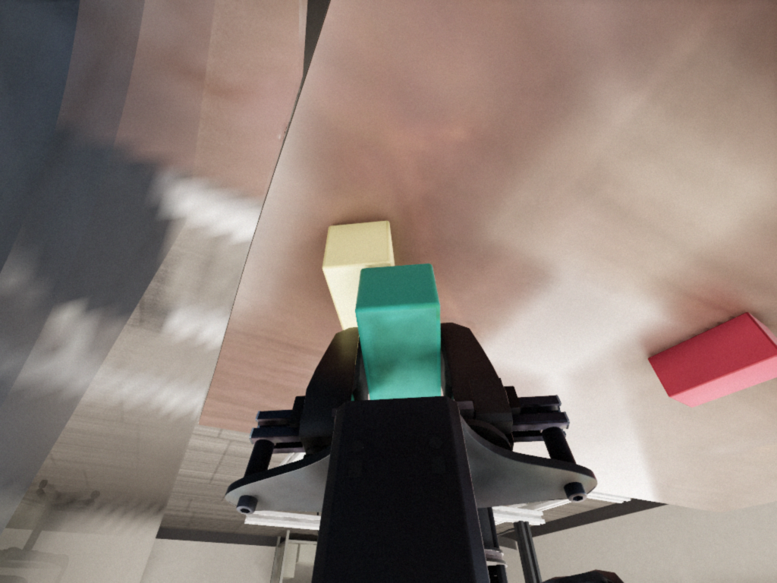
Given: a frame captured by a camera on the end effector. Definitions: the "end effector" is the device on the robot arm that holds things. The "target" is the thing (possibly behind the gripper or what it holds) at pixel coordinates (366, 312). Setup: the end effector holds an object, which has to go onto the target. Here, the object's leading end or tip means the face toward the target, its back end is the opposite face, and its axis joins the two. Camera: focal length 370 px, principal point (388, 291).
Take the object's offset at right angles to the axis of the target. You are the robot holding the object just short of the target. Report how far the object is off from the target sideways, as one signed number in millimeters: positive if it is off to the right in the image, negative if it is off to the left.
+15.5 mm
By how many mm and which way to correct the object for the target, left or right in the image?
15.5 mm left
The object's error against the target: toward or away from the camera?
Toward
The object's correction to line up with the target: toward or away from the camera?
Away
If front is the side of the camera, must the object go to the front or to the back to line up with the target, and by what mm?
To the back, 2.7 mm.
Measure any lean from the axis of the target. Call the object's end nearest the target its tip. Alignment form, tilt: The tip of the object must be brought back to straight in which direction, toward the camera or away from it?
The tip must be brought back 14° toward the camera.
